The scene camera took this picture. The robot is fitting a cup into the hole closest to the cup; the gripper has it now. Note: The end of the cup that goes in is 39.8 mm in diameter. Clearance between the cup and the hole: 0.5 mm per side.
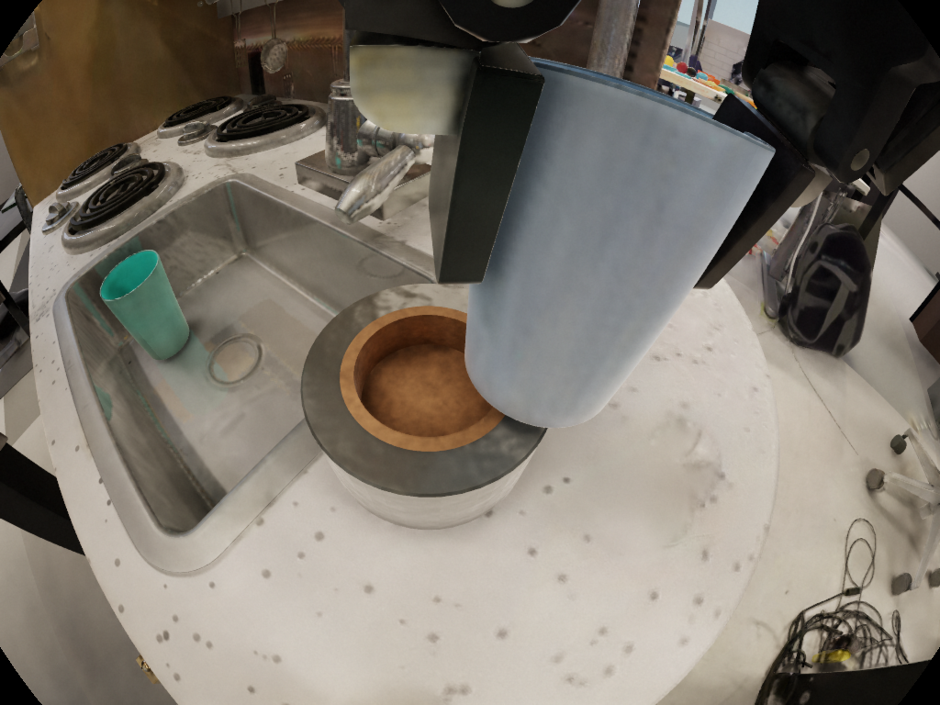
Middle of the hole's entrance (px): (428, 369)
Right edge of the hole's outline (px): (502, 383)
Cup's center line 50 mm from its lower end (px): (607, 172)
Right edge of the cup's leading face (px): (610, 380)
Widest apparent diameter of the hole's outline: 149 px
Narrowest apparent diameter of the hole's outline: 121 px
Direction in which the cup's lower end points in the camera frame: [-0.13, 0.68, 0.72]
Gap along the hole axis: 10.4 mm
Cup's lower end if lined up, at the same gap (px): (428, 344)
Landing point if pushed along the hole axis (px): (530, 388)
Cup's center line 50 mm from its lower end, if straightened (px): (605, 180)
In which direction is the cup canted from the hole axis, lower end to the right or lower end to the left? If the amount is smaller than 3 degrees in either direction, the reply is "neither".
neither
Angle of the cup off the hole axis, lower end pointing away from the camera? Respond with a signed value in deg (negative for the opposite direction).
-5
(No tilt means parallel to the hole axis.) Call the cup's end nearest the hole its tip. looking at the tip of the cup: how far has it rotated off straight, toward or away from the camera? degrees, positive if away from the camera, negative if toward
-5°
